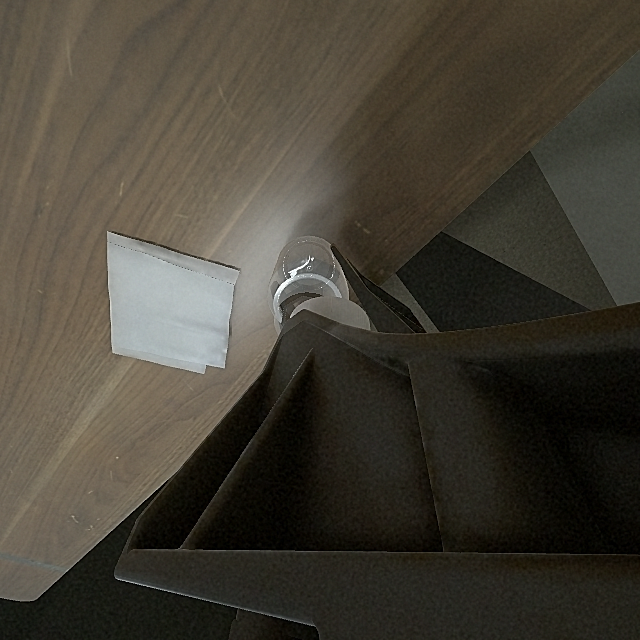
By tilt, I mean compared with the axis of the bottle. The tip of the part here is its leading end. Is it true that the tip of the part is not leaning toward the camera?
No
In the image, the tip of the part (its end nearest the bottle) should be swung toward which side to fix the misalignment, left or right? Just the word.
left
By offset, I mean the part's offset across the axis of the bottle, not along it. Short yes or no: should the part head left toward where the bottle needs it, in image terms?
Yes
